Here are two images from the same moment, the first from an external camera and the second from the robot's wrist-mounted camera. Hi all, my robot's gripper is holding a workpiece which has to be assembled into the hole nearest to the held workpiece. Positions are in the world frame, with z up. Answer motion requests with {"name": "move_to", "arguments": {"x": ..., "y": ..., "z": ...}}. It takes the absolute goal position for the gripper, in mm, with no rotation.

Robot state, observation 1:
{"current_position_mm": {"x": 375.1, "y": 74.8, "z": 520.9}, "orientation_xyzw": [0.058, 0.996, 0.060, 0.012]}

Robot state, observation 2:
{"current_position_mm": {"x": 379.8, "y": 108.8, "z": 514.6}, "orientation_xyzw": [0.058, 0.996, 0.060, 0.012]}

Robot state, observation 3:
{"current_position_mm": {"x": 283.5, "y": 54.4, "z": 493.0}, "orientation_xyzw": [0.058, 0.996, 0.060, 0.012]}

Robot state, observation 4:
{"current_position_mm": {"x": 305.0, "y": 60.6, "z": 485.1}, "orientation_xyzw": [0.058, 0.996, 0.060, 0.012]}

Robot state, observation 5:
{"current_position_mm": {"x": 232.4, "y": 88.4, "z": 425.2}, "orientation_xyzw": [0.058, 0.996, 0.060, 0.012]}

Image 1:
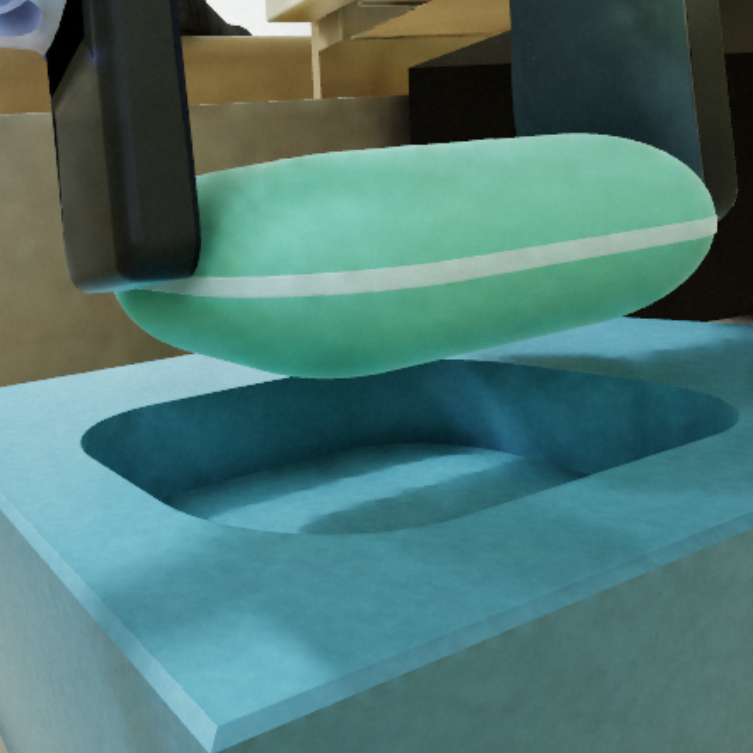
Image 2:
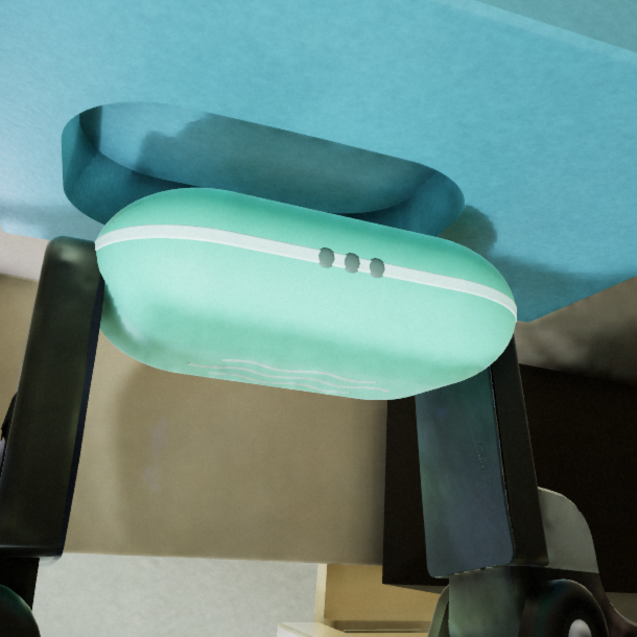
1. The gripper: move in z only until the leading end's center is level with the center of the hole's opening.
{"name": "move_to", "arguments": {"x": 232.4, "y": 88.4, "z": 418.0}}
